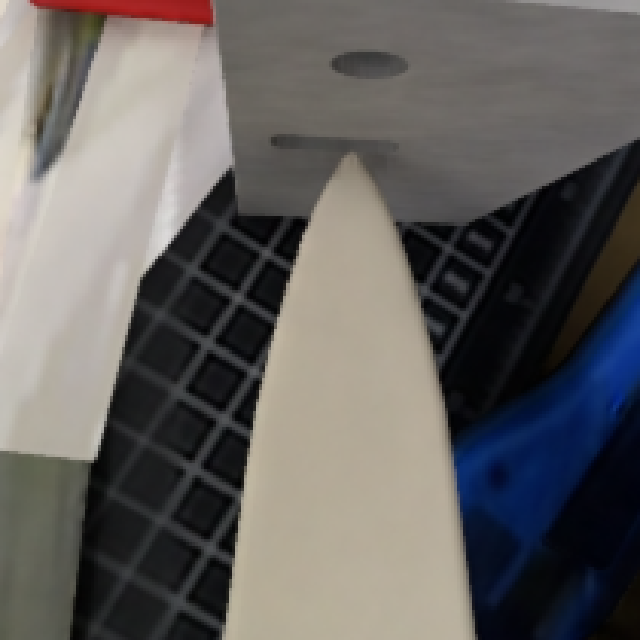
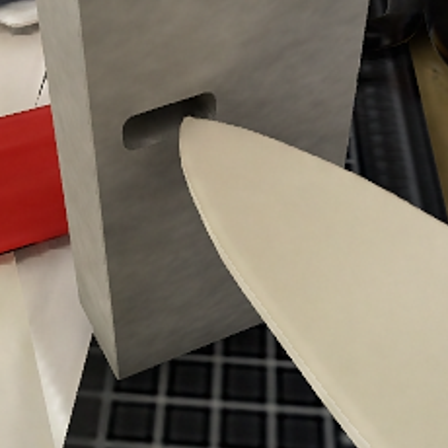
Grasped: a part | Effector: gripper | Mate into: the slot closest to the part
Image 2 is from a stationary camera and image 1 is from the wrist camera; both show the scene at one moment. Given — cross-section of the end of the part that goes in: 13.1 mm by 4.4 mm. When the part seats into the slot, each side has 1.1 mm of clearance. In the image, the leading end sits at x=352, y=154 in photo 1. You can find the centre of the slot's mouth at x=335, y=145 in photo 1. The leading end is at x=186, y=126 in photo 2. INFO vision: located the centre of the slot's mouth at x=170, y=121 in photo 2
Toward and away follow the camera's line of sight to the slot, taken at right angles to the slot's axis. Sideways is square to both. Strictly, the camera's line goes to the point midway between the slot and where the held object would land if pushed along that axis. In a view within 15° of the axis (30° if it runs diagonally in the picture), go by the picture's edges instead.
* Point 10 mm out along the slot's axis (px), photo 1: x=332, y=228
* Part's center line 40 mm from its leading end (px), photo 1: x=349, y=510
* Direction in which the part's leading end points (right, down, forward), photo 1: [-0.02, -0.92, 0.38]
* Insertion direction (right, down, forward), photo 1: [0.02, -0.99, 0.16]
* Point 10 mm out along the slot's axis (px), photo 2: x=201, y=161
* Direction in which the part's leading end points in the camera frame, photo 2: [-0.36, -0.42, 0.84]
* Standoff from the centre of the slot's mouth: 0.8 mm
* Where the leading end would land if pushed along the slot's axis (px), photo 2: x=183, y=123
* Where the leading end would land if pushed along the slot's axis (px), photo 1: x=352, y=148

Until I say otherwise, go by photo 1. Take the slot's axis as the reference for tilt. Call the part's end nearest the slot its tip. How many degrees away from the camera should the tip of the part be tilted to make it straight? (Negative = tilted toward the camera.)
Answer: -13.4°

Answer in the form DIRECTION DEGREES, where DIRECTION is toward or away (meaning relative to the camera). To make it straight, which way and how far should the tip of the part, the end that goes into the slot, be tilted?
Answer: toward 13.4

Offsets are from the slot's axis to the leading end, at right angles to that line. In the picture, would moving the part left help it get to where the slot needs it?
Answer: Yes

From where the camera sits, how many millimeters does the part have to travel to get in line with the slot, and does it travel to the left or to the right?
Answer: 2.1 mm, to the left

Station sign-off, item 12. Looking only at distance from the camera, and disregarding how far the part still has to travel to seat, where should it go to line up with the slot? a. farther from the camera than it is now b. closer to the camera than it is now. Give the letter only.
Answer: b

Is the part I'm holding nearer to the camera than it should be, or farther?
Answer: It's farther than it should be.

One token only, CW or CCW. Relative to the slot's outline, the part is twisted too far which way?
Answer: CCW

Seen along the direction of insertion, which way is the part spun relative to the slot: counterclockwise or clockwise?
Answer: It's spun counterclockwise.

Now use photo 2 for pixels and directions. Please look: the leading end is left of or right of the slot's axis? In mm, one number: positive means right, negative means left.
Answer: 1.4

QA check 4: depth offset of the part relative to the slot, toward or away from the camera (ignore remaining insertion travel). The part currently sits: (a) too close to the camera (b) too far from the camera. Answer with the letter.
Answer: b

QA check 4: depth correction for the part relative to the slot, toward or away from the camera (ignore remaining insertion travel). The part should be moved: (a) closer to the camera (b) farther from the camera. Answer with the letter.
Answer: a
